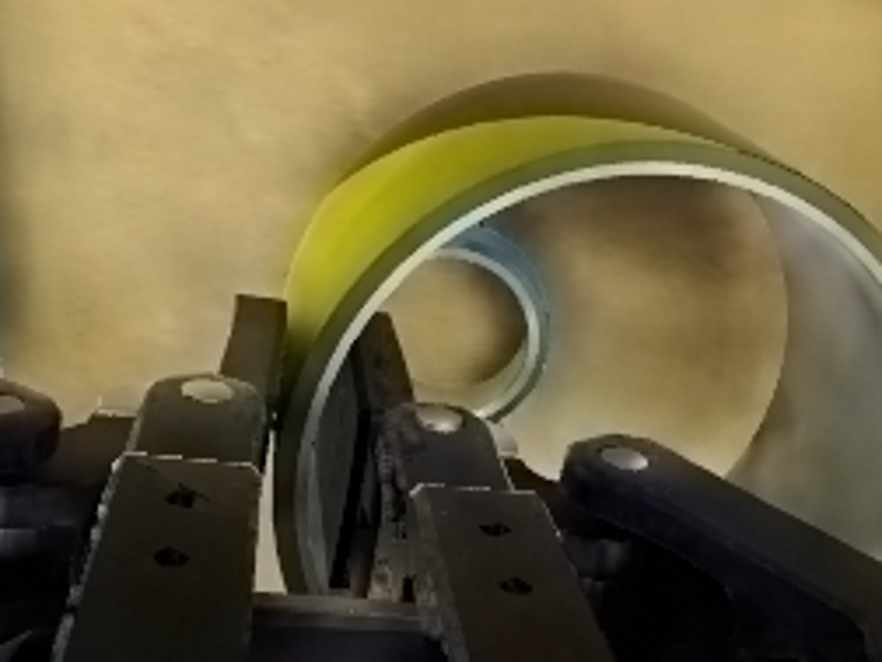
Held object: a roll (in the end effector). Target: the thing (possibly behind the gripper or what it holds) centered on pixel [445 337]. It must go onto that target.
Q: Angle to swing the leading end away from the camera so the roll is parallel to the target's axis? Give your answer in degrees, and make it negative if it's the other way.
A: 0.3
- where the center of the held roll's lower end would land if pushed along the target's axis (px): (553, 320)
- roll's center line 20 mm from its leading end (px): (579, 386)
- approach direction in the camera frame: [-0.01, -0.19, 0.98]
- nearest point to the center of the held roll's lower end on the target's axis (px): (441, 357)
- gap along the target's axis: 10 mm
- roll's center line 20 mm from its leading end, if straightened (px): (555, 384)
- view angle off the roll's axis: 22.6 degrees
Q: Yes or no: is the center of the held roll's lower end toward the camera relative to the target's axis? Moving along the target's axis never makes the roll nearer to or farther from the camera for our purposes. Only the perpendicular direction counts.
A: yes
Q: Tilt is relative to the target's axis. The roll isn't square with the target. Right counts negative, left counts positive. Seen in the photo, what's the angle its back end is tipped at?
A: -9.9°
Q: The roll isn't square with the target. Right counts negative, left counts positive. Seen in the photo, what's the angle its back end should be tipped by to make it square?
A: 9.9°
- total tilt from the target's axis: 9.9 degrees
